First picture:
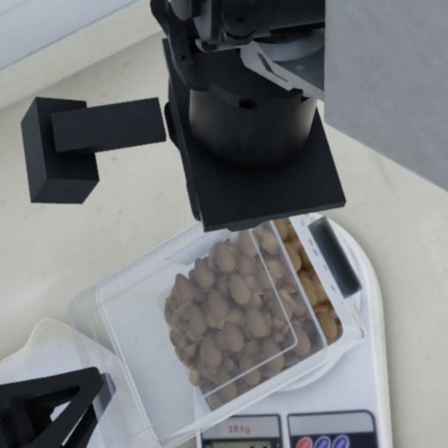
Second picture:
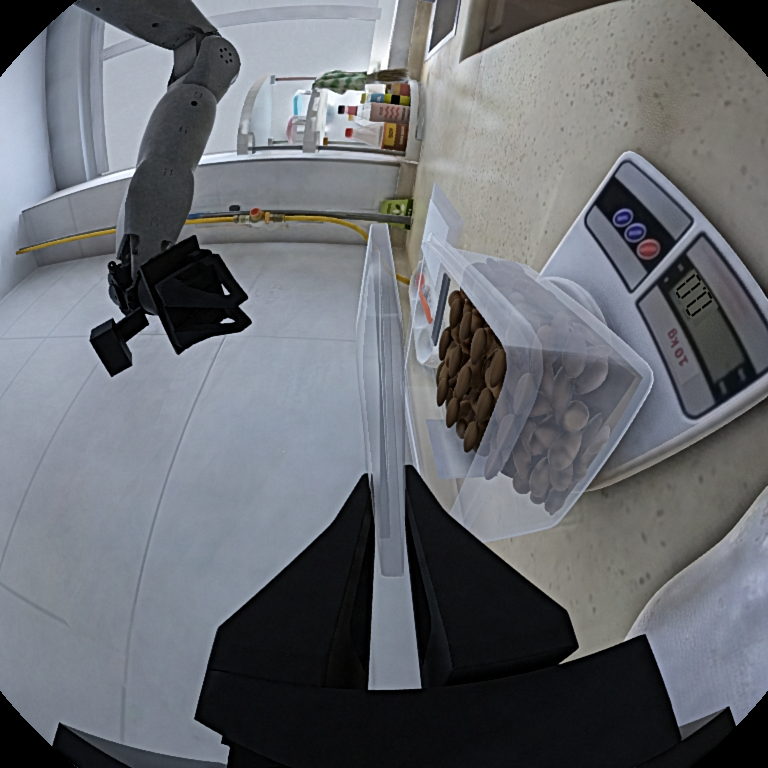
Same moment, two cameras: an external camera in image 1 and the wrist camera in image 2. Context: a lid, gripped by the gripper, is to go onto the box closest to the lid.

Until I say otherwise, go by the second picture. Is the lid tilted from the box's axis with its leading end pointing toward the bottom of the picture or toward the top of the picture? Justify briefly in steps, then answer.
Leading end at (395, 372)
10 mm back along its center line: (375, 373)
If it were straight, that would be at (375, 371)
The difference has a component of 2.0 px toward the bottom of the picture
At about 2.0 px/mm, that's 2.0 / 2.0 = 1.0 mm
Its tail end leans asin(1.0 / 10) = 6° that way, so its leading end points toward the top of the picture
Final answer: up

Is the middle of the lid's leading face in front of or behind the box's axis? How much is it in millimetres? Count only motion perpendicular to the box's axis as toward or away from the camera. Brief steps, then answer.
The second picture: leading end at (395, 372), box at (429, 375)
The first picture: leading end at (192, 329), box at (215, 311)
Let g be the gap along the axis, d the offset away from the second picture's camera, and s the offset downward in the second picture
s ≈ -0.1 mm
In the second picture it looks 17.1 mm out along the axis: 0.97 g + 0.24 d = 17.1
In the first picture it looks 12.8 mm across the axis (down is positive): -0.92 d - 0.4 s = 12.8
Solving: g = 21.1 mm, d = -13.9 mm
Final answer: 13.9 mm in front

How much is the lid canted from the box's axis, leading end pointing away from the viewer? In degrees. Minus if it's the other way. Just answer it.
-7
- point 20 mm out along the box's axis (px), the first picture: (202, 310)
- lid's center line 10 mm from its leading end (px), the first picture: (185, 326)
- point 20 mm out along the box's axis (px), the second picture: (393, 372)
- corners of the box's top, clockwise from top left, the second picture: (423, 236), (518, 357), (429, 561), (399, 380)
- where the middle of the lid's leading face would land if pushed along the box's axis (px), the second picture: (435, 375)
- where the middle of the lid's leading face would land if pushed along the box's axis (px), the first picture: (206, 329)

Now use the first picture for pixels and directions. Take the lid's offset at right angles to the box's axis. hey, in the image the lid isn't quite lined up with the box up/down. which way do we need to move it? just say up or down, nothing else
up

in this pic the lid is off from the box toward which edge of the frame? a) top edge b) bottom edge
b

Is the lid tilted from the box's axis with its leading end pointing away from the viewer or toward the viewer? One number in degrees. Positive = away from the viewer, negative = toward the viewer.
-2

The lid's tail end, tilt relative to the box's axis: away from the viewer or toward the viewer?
away
